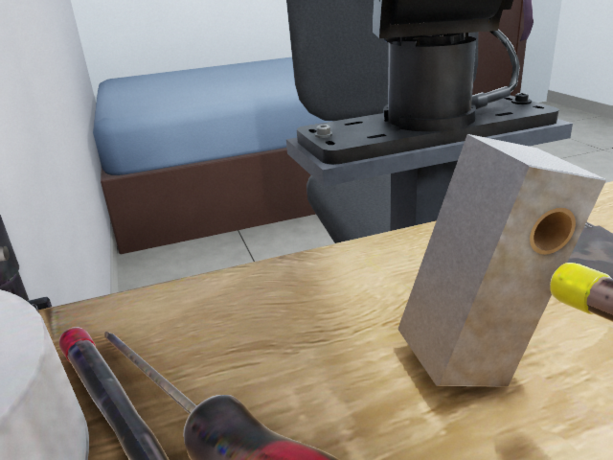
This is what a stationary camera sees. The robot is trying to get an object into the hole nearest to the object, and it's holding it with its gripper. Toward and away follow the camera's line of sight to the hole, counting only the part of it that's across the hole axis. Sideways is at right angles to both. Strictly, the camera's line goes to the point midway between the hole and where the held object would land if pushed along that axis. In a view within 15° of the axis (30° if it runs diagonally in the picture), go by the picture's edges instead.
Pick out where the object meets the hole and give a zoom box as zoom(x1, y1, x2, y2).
zoom(433, 160, 613, 340)
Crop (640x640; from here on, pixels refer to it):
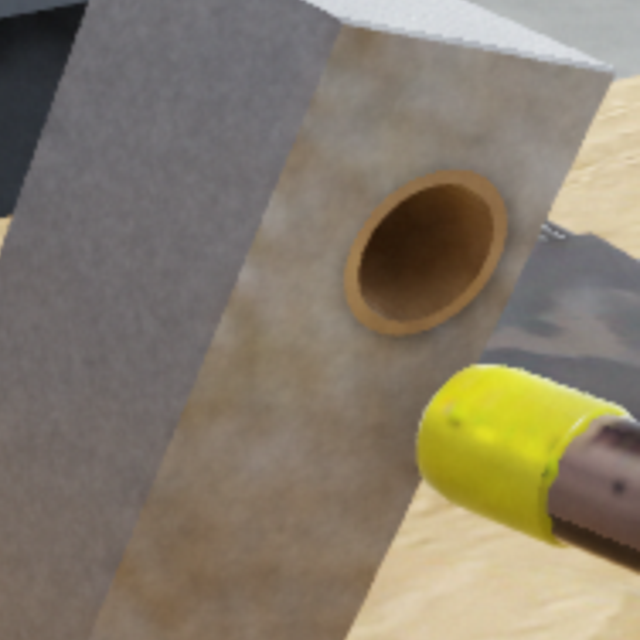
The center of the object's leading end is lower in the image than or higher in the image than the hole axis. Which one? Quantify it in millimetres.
9.0 mm lower
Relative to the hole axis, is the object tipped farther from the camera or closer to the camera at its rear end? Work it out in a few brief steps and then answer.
If it were straight, the object would be seen about 51° from end-on
It's seen about 58° from end-on
Its rear end leans 58 - 51 = 7° farther from the camera, so its leading end points closer to the camera
Final answer: Farther
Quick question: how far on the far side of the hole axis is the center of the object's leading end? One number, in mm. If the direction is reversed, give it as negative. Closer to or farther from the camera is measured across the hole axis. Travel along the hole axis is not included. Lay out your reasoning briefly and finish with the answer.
Leading end at (452, 424), hole at (426, 254)
Gap along the axis ≈ 12.2 mm
Pushed straight in, it lands at (345, 344)
Its miss has a component of 4.6 px closer to the camera
Scale that way ≈ 9.45 px/mm
Offset = 4.6 / 9.45 = 0.5 mm
Final answer: -0.5
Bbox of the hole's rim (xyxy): [358, 183, 492, 322]
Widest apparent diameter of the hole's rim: 159 px
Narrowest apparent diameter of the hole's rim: 109 px
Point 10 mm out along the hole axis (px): (518, 313)
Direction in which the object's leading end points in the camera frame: [-0.46, -0.26, 0.85]
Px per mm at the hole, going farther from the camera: 9.5
